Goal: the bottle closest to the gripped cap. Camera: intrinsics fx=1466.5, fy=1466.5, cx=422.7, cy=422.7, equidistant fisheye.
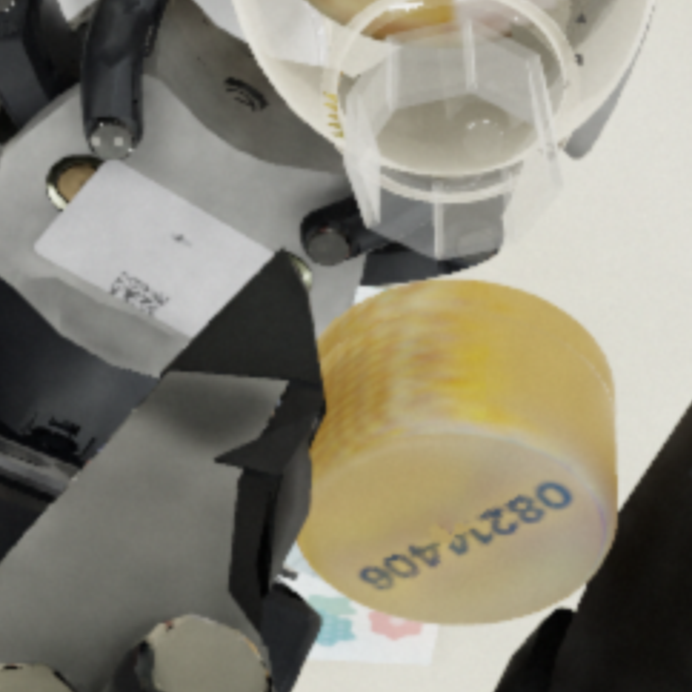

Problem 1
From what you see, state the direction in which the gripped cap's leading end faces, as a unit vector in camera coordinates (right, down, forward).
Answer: [0.05, -0.72, 0.69]
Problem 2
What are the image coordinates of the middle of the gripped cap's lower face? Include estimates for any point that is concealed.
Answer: (458, 393)
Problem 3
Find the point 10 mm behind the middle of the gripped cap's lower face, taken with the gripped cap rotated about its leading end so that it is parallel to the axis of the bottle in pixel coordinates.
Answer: (462, 473)
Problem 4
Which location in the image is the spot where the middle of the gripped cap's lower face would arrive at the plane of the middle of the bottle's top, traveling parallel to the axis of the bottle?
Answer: (448, 196)
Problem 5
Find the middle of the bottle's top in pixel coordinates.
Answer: (454, 176)
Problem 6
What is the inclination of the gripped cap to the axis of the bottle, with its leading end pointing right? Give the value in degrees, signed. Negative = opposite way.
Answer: 4.0
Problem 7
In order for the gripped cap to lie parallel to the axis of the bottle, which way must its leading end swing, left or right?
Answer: Left
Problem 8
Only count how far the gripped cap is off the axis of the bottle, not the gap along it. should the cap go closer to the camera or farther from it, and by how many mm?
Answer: closer to the camera, 3 mm
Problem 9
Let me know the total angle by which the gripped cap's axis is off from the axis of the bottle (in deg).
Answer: 4.0
